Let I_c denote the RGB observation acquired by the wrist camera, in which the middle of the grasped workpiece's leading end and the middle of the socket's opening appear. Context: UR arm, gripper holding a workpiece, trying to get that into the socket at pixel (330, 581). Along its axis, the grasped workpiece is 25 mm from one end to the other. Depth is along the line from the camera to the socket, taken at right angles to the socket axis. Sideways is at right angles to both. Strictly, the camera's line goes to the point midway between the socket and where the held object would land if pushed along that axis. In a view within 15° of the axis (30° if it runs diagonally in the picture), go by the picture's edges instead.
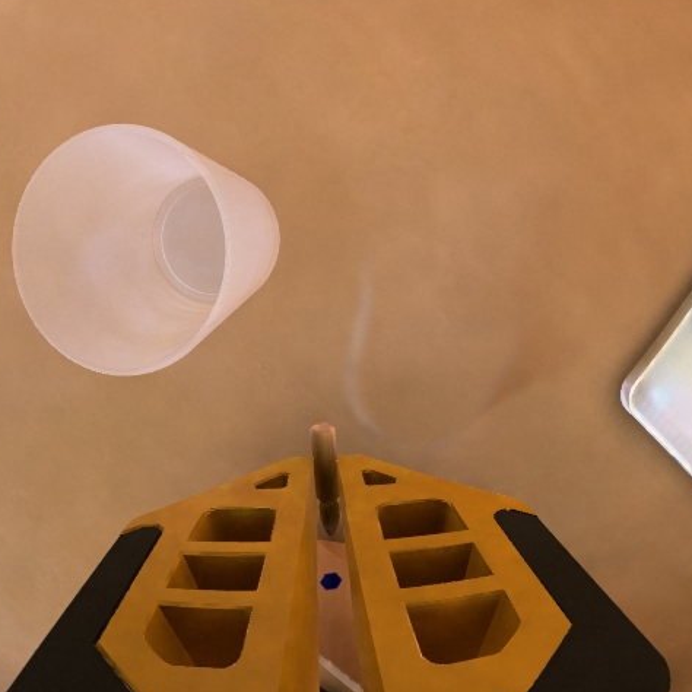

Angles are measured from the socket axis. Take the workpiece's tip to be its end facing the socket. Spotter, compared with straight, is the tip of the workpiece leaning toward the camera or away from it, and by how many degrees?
Toward the camera, 11°

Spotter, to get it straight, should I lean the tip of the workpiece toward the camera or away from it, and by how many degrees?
Away from the camera, 11°

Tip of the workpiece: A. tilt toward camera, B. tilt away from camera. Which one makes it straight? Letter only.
B

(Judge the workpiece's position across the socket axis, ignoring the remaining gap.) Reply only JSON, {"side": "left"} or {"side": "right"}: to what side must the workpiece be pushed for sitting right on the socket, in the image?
{"side": "left"}

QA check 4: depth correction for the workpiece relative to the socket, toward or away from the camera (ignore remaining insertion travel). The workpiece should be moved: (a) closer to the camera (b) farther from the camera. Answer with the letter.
b

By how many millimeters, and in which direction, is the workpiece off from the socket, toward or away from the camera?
9 mm toward the camera

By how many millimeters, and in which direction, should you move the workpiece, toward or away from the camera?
9 mm away from the camera

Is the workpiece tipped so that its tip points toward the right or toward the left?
Its tip points toward the left.
